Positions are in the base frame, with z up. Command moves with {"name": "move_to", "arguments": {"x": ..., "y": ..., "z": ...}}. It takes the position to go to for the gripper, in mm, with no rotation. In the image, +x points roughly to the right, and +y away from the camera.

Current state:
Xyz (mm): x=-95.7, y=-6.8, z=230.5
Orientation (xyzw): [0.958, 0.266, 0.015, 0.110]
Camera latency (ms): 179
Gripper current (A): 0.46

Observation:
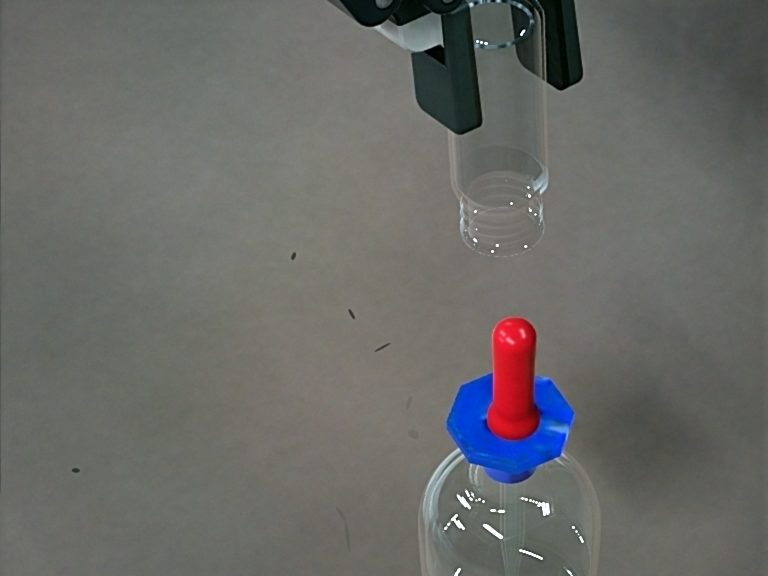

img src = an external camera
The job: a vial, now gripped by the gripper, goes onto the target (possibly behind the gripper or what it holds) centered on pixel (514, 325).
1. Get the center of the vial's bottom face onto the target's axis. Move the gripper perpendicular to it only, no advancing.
{"name": "move_to", "arguments": {"x": -92.5, "y": -12.1, "z": 230.5}}
